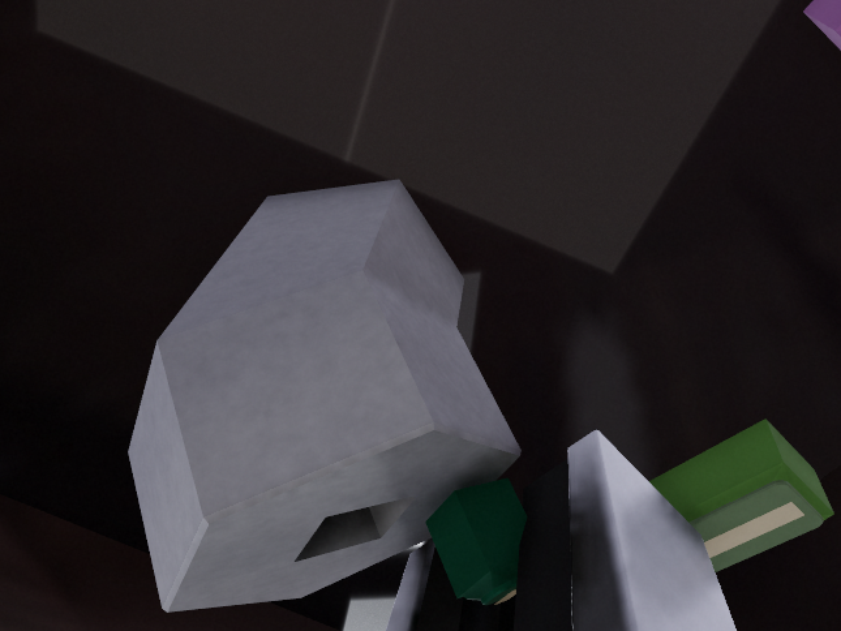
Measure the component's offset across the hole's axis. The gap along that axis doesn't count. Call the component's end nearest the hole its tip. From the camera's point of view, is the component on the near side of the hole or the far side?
The far side.
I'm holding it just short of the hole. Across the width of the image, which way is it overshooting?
To the right.
